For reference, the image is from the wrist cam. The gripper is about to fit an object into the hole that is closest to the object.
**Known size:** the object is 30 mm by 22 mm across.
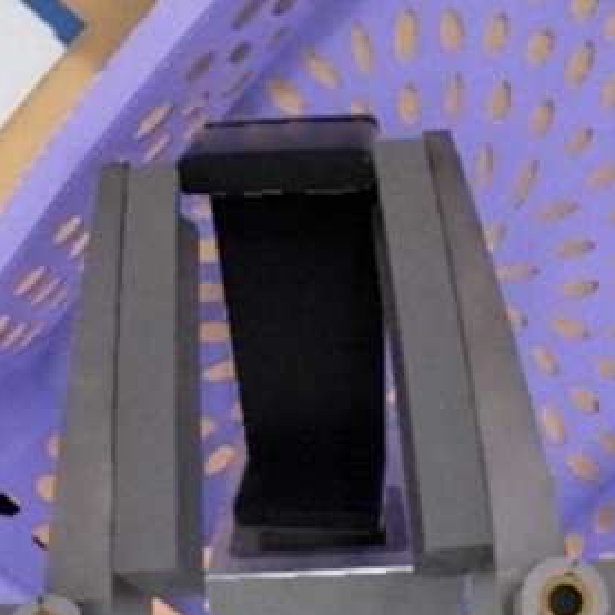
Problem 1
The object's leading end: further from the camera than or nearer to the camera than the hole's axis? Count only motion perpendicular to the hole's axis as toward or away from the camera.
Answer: nearer

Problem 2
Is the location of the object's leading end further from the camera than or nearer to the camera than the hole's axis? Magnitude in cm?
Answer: nearer, 0.47 cm

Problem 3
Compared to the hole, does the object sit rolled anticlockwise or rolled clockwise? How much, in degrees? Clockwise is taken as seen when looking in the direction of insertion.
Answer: clockwise, 7°

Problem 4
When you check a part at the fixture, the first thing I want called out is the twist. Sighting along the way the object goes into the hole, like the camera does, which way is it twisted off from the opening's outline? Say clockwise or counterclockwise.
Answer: clockwise

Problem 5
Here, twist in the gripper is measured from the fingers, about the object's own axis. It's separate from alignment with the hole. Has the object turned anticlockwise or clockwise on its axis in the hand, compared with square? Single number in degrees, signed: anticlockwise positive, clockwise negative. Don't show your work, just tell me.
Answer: -9

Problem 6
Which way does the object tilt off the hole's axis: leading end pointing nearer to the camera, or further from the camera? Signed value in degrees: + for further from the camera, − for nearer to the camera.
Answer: 12

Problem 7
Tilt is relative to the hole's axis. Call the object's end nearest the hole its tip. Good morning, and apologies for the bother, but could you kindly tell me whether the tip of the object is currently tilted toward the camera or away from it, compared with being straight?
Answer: Away

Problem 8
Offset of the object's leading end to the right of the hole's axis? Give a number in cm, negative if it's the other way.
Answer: -0.07

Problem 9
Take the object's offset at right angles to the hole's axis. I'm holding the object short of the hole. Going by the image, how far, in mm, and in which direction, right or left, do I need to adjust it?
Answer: 0.7 mm, right
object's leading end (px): [313, 498]
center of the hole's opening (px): [318, 520]
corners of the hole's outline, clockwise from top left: [253, 497], [386, 491], [392, 545], [244, 552]
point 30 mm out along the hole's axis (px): [308, 392]
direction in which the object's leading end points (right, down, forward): [0.09, 0.77, 0.63]
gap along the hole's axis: 0.83 cm
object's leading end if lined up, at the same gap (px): [316, 486]
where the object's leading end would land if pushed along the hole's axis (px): [316, 532]
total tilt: 12°
